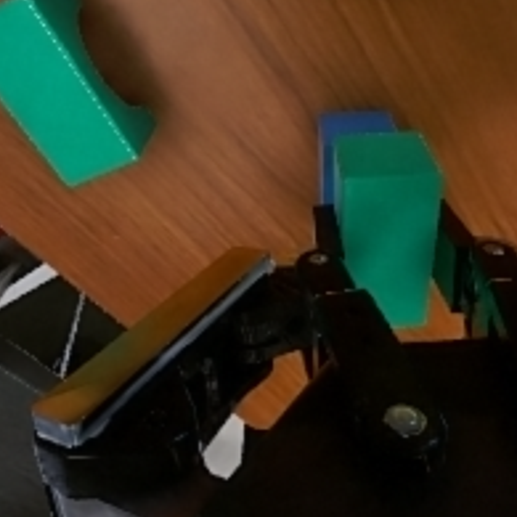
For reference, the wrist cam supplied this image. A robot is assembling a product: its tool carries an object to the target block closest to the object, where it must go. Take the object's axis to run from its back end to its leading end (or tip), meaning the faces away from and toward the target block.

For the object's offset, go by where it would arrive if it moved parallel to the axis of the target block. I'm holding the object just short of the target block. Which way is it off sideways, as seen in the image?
Right.
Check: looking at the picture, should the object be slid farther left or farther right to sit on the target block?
Farther left
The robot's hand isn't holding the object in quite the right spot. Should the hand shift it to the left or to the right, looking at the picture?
It should shift it to the left.
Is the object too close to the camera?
Yes.
